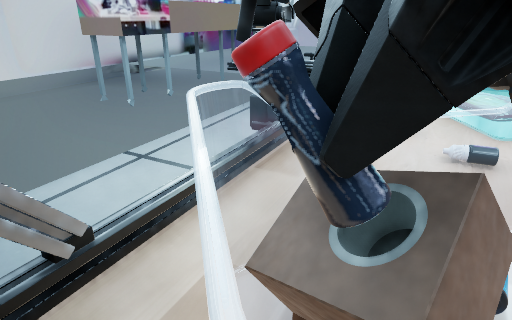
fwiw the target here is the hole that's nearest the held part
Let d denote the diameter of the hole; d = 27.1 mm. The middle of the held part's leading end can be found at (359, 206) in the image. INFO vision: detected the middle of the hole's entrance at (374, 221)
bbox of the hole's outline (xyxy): [337, 190, 416, 256]
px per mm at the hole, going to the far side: 2.2
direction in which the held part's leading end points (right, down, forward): [0.55, 0.80, 0.24]

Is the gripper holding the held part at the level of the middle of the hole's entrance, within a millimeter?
no
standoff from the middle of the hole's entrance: 7.0 mm

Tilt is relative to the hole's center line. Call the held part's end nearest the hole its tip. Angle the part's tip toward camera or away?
away

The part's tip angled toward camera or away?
toward

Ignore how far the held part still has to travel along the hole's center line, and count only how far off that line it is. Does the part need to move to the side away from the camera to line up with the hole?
No

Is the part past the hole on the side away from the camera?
Yes
